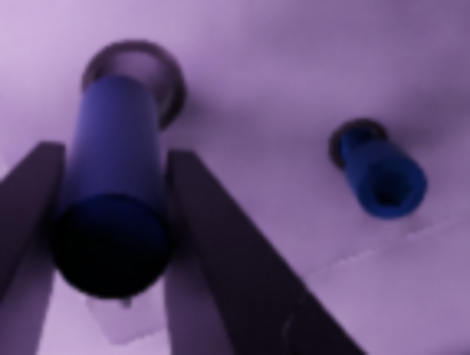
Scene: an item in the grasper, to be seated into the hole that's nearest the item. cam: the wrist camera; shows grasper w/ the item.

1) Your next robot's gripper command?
Shift the item 2.9 mm to the right and 3.6 mm toward the viewer. Then guide it straight in.
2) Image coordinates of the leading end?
(117, 110)
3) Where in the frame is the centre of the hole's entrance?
(132, 91)
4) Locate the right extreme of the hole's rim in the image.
(174, 94)
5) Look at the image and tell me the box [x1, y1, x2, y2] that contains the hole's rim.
[92, 51, 173, 129]
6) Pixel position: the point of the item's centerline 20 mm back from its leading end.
(116, 152)
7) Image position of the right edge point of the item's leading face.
(156, 113)
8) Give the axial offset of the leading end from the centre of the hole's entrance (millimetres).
2.4 mm
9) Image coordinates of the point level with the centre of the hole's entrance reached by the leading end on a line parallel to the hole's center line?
(118, 106)
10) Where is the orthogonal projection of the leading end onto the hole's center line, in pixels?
(132, 95)
